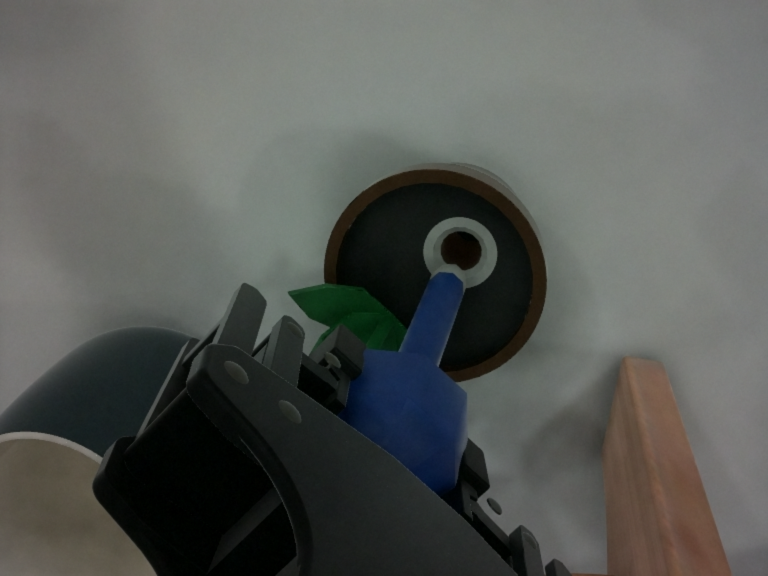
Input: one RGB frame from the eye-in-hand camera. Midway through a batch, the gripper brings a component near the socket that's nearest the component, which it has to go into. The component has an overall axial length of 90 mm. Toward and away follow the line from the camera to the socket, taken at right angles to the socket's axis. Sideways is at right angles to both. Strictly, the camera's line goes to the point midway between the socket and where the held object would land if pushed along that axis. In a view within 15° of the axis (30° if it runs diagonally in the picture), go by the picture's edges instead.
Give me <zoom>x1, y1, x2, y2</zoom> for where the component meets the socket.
<zoom>390, 180, 540, 330</zoom>
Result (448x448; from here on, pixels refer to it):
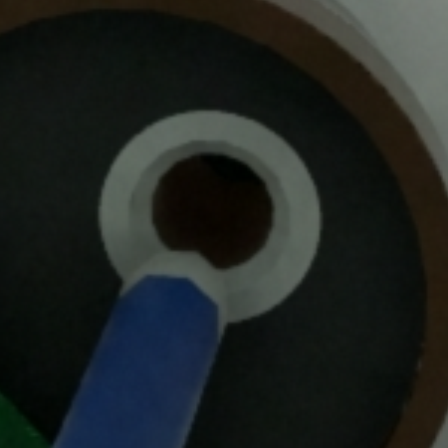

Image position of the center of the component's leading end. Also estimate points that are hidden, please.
[181, 287]

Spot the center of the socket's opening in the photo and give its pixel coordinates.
[208, 219]

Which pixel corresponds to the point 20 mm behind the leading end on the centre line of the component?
[142, 387]

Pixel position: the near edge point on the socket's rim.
[238, 151]

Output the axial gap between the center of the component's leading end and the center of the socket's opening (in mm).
1 mm

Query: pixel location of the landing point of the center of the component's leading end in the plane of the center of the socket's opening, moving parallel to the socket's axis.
[183, 283]

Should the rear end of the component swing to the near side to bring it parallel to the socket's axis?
Yes

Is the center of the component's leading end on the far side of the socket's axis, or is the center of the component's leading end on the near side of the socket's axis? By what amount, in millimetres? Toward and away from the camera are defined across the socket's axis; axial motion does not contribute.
Far side, 7 mm

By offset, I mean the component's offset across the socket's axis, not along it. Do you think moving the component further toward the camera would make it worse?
No
